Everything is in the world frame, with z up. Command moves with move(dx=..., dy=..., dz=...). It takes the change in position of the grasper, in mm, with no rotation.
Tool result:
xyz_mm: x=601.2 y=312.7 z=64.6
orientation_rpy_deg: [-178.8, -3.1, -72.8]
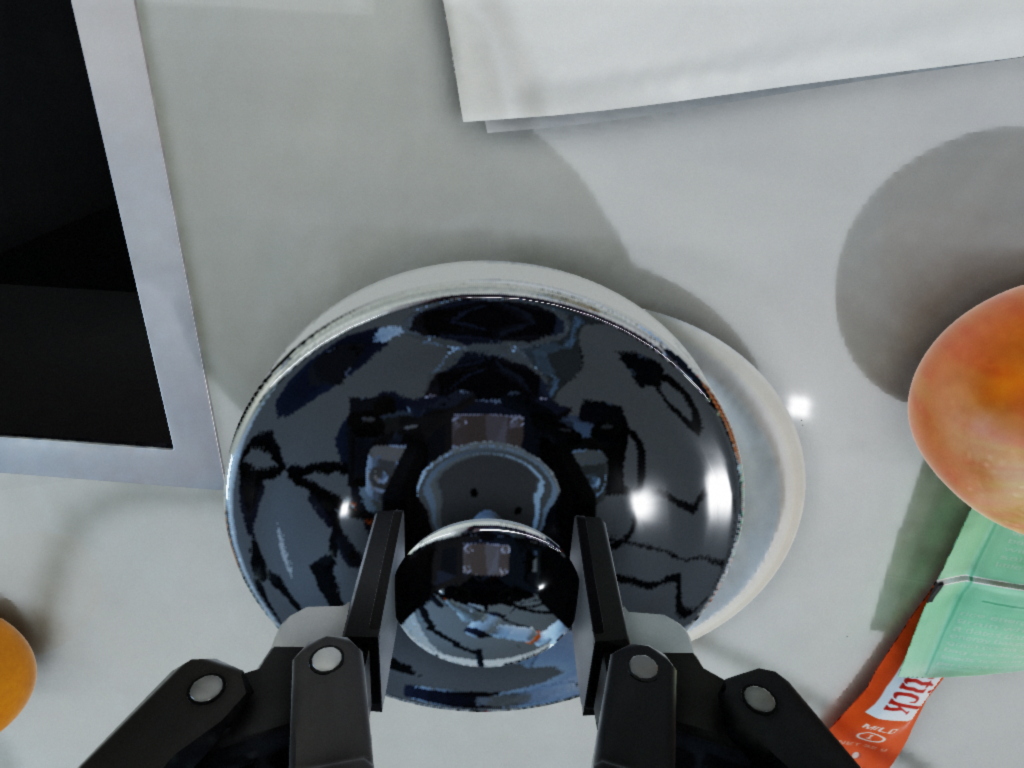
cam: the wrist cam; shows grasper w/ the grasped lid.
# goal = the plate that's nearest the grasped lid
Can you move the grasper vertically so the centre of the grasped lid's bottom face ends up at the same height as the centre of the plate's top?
move(dx=0.0, dy=0.0, dz=-26.2)
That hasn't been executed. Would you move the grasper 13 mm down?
move(dx=0.0, dy=0.0, dz=-13.0)
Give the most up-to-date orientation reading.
[-178.8, -3.1, -72.8]
